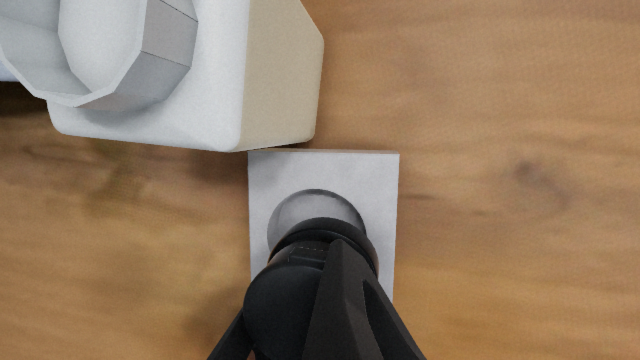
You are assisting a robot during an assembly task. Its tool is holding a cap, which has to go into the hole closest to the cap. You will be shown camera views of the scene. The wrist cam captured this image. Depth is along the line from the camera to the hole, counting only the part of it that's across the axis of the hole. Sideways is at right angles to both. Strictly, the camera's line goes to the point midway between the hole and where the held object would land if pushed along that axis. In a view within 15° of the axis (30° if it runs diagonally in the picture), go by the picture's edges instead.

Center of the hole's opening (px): (315,238)
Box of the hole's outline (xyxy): [266, 188, 367, 285]
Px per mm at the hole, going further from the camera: 2.1
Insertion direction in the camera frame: [0.21, -0.15, 0.97]
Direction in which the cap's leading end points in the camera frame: [0.19, -0.26, 0.95]
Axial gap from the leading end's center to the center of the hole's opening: 8 mm
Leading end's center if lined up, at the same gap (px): (311,244)
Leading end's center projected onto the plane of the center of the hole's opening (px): (329,257)
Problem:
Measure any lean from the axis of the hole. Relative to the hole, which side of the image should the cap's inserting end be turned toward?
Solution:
Right
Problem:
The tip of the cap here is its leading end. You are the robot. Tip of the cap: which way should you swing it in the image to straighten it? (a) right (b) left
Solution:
a
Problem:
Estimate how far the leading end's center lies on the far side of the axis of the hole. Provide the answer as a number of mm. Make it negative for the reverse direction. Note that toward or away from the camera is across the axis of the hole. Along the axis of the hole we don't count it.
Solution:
5
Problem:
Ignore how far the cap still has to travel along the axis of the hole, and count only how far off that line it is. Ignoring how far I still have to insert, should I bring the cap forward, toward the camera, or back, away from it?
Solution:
I should bring it forward.
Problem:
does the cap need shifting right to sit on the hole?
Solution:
no
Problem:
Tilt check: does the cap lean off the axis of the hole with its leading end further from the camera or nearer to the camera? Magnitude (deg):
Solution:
Nearer, 5.4°
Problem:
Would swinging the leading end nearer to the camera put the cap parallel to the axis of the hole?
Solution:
No
